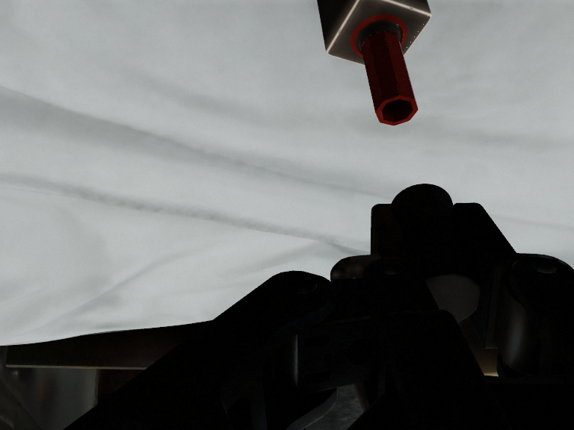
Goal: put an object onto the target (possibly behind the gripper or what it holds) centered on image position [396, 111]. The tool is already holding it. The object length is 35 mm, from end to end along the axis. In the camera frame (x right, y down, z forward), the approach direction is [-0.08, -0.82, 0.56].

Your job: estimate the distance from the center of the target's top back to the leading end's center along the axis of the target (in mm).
33 mm

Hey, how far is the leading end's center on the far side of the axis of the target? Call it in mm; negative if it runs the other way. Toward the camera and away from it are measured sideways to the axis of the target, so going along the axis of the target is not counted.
4

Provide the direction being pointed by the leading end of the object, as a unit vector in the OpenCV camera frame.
[0.01, -0.62, 0.79]

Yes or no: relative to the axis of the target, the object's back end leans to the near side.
yes

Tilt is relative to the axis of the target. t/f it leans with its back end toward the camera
true

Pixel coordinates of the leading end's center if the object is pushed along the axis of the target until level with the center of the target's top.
[399, 120]

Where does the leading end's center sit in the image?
[420, 208]
